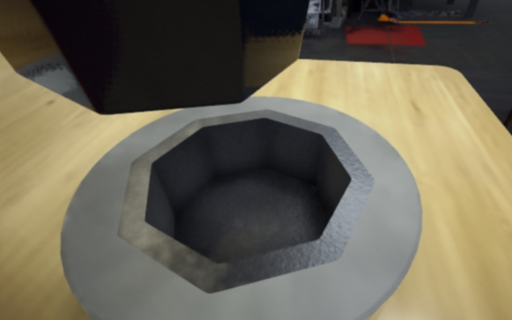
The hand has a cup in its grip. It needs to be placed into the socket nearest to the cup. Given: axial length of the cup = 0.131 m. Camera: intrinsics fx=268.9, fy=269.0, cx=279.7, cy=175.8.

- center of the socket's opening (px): (248,170)
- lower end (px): (173,46)
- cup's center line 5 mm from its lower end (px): (168,20)
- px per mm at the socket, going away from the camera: 2.1
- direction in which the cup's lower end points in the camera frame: [-0.07, 0.68, 0.73]
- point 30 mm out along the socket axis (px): (236,78)
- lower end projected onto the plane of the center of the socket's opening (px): (207,174)

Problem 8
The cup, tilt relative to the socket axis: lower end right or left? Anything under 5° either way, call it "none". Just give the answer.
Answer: none

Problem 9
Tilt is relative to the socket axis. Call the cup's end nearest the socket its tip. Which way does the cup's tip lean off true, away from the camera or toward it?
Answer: Away
